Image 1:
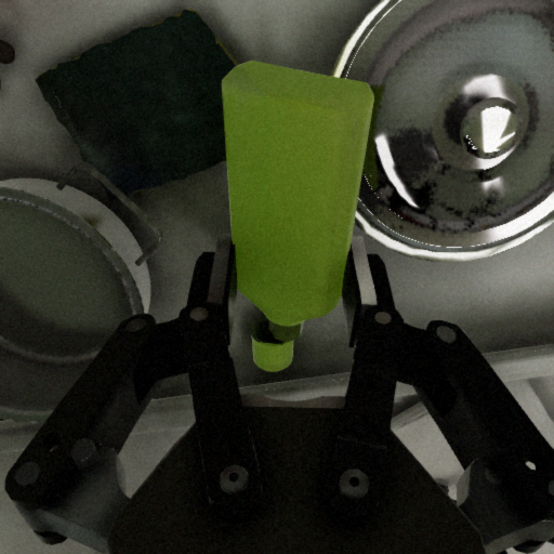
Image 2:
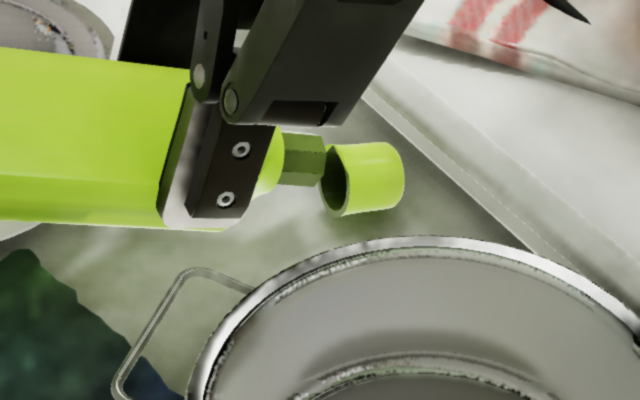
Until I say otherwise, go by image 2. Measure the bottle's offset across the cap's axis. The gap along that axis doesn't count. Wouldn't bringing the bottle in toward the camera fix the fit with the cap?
Yes
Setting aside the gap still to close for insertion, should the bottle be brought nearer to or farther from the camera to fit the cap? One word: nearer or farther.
nearer
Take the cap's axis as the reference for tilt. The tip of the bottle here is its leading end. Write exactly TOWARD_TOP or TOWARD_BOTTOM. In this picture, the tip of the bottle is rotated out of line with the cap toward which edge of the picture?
TOWARD_BOTTOM
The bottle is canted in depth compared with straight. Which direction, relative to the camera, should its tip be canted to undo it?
Toward the camera
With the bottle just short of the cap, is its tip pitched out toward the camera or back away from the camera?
Back away from the camera
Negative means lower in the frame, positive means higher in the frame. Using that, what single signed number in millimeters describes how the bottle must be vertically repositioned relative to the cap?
-6.1 mm
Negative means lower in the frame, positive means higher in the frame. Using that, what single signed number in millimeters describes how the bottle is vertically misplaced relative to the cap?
+6.1 mm
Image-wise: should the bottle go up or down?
Down
